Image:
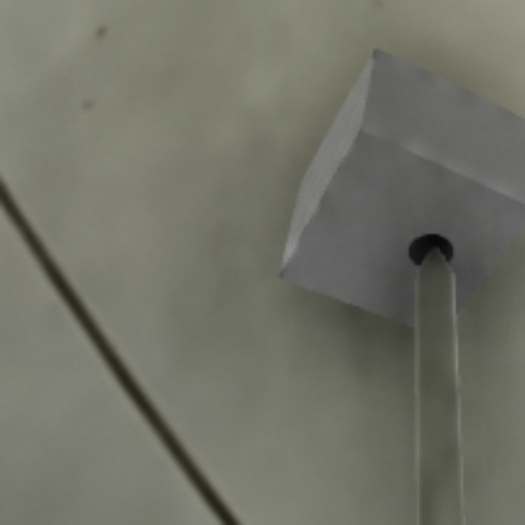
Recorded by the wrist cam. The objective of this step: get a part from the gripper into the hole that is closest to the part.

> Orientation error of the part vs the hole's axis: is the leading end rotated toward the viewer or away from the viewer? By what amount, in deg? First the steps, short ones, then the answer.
Leading end at (434, 249)
30 mm back along its center line: (438, 425)
If it were straight, that would be at (431, 413)
The difference has a component of 12.2 px away from the viewer
At about 5.77 px/mm, that's 12.2 / 5.77 = 2.1 mm
Its tail end leans asin(2.1 / 30) = 4° that way, so its leading end points toward the viewer
Answer: Toward, 4°
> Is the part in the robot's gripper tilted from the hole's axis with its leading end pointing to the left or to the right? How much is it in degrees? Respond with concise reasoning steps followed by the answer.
Leading end at (434, 249)
30 mm back along its center line: (438, 425)
If it were straight, that would be at (431, 413)
The difference has a component of 6.8 px to the right
At about 8.94 px/mm, that's 6.8 / 8.94 = 0.8 mm
Its tail end leans asin(0.8 / 30) = 2° that way, so its leading end points to the left
Answer: Left, 2°
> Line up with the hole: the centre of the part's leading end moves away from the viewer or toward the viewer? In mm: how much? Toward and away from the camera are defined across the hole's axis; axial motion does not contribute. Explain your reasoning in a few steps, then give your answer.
Leading end at (434, 249), hole at (431, 251)
Gap along the axis ≈ 1.8 mm
Pushed straight in, it lands at (434, 241)
Its miss has a component of 10.6 px toward the viewer
Scale that way ≈ 5.64 px/mm
Offset = 10.6 / 5.64 = 1.9 mm
Answer: Away, 1.9 mm
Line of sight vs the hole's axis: 38°
